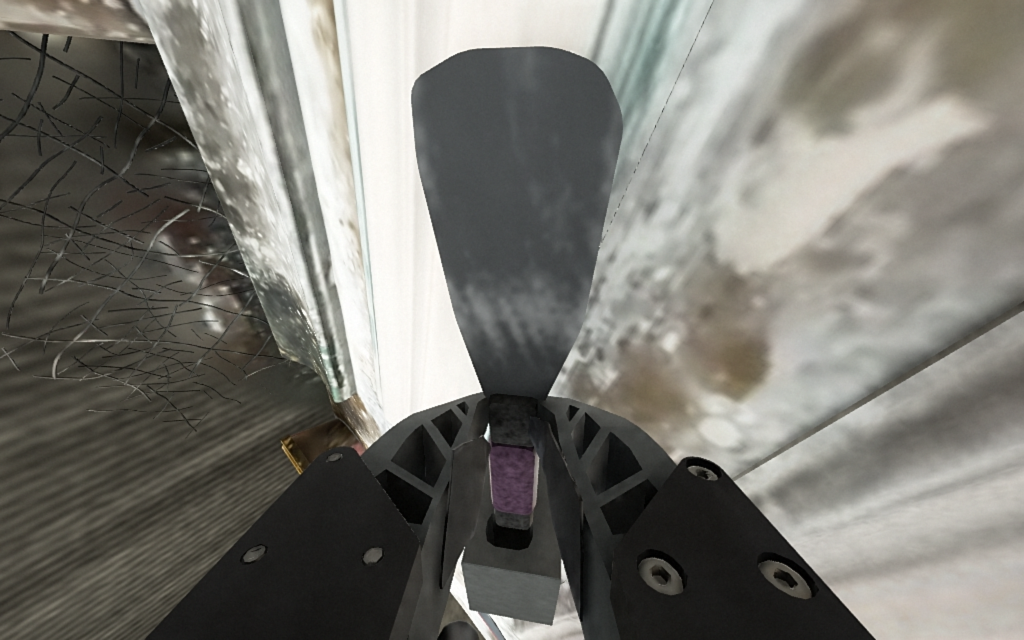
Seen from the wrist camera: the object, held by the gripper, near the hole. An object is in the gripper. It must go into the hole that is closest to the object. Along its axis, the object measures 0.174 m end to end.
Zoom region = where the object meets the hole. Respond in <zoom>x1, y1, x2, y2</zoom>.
<zoom>410, 410, 590, 590</zoom>
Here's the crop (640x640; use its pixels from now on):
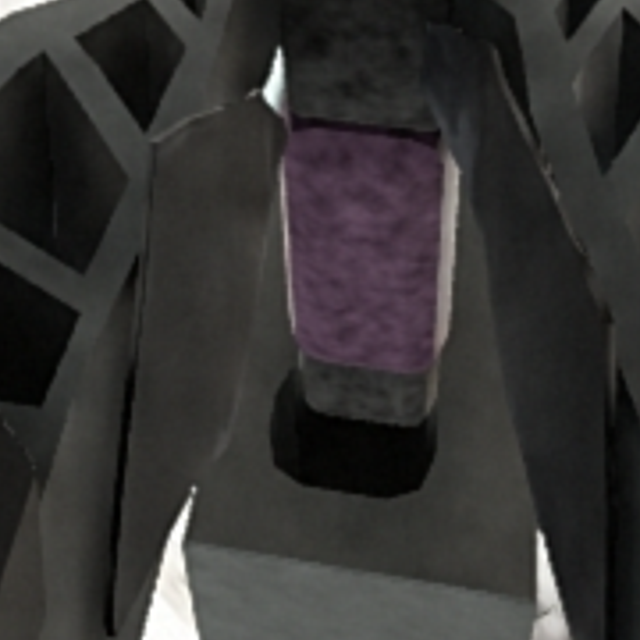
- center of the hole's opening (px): (353, 424)
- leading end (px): (370, 386)
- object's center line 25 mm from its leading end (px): (370, 280)
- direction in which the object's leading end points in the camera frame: [0.00, 0.85, 0.53]
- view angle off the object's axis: 26°
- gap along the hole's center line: 1.0 mm
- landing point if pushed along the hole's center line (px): (370, 389)
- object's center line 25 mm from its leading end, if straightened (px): (371, 280)
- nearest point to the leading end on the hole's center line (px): (353, 421)
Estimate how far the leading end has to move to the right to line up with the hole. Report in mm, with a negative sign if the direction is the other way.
-2.2
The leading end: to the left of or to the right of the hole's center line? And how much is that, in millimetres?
2.2 mm right
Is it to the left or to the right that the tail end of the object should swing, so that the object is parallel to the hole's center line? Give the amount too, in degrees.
0°
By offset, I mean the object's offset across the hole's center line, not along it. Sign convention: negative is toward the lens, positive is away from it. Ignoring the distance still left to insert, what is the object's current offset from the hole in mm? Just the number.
4.4
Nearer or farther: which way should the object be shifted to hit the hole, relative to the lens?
Nearer
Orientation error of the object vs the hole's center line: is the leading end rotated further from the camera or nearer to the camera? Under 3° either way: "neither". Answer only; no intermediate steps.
neither
